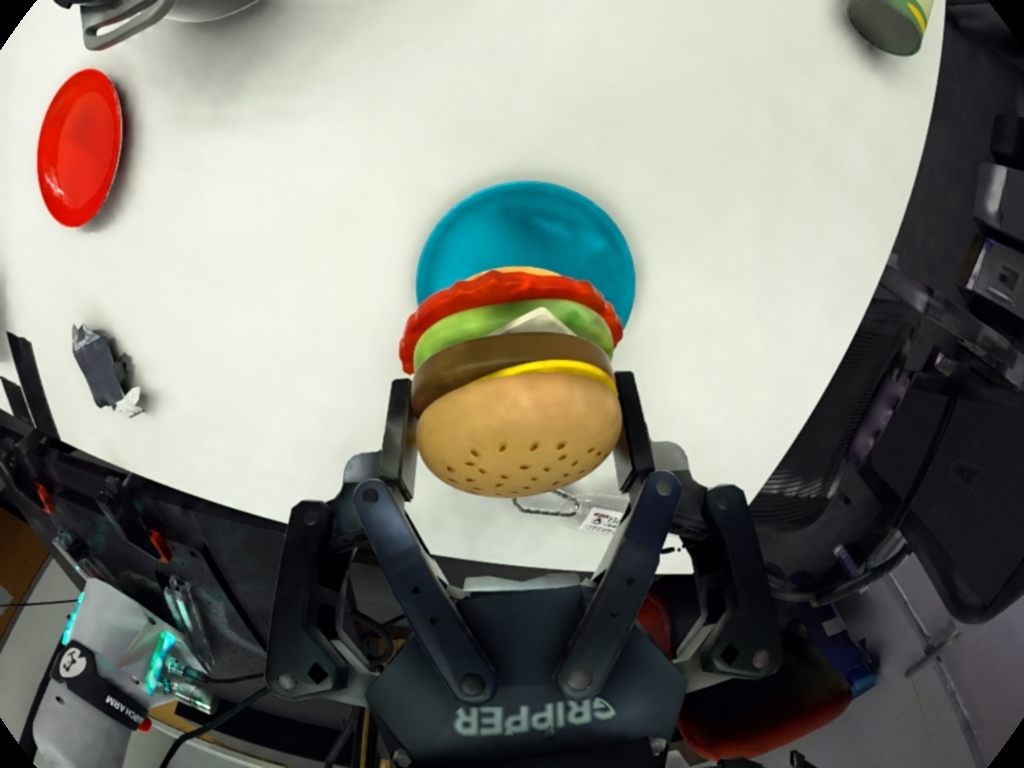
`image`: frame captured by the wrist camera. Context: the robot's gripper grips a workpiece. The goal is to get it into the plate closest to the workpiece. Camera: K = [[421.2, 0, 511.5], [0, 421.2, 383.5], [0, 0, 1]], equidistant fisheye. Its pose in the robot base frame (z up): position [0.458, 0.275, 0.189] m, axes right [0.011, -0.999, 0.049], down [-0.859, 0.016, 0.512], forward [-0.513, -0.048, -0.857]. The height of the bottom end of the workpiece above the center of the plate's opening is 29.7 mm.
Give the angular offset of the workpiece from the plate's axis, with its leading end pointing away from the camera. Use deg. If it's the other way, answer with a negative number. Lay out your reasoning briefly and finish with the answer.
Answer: If it were straight, the workpiece would be seen about 22° from end-on
It's seen about 53° from end-on
Its rear end leans 53 - 22 = 31° away from the camera, so its leading end points toward the camera
So: -31
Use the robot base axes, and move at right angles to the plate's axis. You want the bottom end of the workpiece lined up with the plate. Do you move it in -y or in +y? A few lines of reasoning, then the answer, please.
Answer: Move right ≈ 9.6 mm, along [0.18, -0.98, 0.00]
Move away from the camera ≈ 0.2 mm, along [-0.98, -0.18, 0.00]
y: 9.6 × -0.98 + 0.2 × -0.18 = -9.4 mm
So: -y
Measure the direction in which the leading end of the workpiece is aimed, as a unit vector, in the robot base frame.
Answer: [0.50, 0.09, -0.86]
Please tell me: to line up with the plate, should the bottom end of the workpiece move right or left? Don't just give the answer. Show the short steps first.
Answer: Leading end at (507, 320), plate at (526, 292)
Gap along the axis ≈ 29.7 mm
Pushed straight in, it lands at (505, 296)
Its miss has a component of 21.5 px left
Scale that way ≈ 2.23 px/mm
Offset = 21.5 / 2.23 = 9.6 mm
So: right
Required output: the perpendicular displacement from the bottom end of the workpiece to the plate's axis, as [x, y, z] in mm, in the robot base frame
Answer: [1.5, -9.5, 0.0]
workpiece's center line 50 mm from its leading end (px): (526, 442)
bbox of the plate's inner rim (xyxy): [420, 188, 627, 383]
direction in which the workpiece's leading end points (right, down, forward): [-0.12, -0.87, 0.48]
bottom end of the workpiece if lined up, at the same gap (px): (532, 317)
